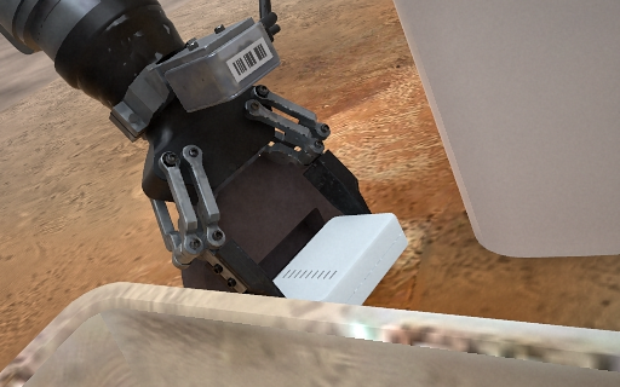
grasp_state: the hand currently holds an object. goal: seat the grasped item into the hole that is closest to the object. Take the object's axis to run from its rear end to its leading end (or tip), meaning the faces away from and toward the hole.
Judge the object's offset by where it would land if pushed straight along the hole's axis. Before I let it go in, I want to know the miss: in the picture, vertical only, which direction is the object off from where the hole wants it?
Down

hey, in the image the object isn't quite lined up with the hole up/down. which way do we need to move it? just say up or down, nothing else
up

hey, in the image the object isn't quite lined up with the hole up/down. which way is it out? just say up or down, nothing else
down

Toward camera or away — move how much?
10.4 mm away from the camera.

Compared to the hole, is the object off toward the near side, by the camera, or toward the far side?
Toward the near side, 10.4 mm.
